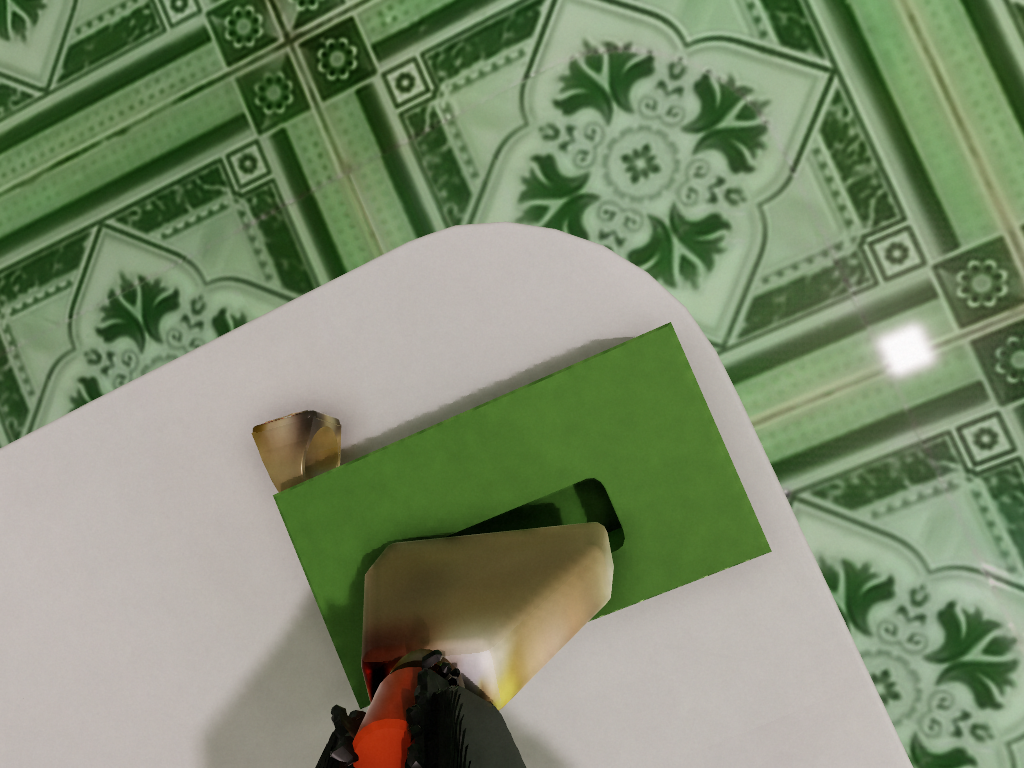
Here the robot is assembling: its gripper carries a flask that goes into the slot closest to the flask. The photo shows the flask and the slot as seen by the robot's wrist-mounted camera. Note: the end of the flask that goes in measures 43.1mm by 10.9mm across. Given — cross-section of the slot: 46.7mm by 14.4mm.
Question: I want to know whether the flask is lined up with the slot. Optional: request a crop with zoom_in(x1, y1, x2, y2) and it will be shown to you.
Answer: zoom_in(310, 340, 710, 740)
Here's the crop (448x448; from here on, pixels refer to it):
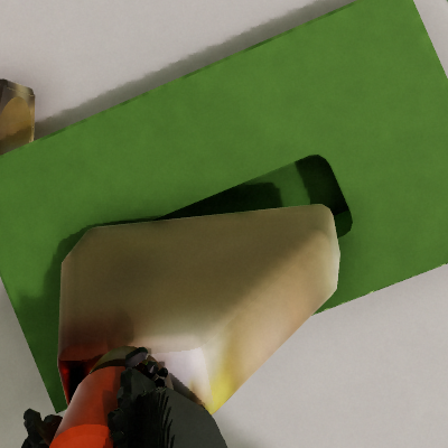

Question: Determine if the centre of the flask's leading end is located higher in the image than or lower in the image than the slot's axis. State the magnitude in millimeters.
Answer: 1 mm higher

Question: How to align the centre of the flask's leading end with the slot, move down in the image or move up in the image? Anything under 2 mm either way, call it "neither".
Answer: neither

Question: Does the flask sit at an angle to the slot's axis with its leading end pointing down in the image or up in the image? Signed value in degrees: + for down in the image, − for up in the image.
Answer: -12

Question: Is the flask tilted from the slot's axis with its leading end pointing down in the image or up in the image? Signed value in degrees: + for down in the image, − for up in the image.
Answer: -12

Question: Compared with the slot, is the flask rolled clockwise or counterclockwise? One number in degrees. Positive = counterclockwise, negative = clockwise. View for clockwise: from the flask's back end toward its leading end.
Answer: -14

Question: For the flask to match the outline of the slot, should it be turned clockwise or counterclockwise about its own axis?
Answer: counterclockwise

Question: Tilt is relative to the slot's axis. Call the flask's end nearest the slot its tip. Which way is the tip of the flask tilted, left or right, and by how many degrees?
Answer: Right, 3 degrees

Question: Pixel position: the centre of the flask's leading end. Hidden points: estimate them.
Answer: (211, 241)

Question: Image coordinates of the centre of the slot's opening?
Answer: (212, 241)

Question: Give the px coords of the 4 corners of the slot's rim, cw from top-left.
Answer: (74, 252), (323, 149), (358, 230), (106, 330)

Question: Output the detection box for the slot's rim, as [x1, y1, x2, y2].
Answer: [74, 149, 358, 330]

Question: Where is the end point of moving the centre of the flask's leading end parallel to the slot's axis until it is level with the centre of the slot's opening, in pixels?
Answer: (214, 238)
